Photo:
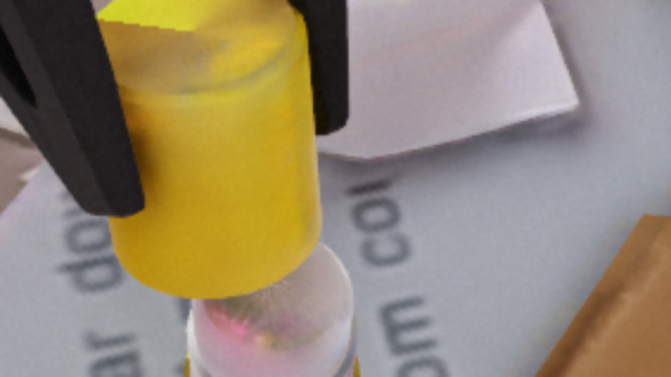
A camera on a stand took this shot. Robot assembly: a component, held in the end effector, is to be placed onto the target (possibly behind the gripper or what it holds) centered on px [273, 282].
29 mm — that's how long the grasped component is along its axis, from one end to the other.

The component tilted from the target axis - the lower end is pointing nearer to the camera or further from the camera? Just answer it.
nearer
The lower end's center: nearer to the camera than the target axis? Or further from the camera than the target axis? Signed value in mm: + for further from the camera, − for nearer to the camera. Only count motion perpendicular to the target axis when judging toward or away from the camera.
+4.2
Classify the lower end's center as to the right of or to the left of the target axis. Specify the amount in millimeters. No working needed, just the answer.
6.9 mm left
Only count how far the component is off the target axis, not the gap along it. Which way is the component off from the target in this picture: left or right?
left
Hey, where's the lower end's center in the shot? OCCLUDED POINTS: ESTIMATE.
[217, 226]
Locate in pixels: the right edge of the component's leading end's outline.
[321, 218]
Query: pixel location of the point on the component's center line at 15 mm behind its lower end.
[204, 130]
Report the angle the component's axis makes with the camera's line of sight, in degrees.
49.4
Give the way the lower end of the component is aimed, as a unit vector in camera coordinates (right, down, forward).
[0.05, 0.78, 0.62]
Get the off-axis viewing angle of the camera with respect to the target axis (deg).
26.7
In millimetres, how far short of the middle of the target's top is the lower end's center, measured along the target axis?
7.2 mm
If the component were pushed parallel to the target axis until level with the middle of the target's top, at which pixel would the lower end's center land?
[218, 253]
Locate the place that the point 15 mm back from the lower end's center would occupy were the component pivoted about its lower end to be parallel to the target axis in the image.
[214, 164]
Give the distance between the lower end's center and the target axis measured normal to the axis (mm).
8.0
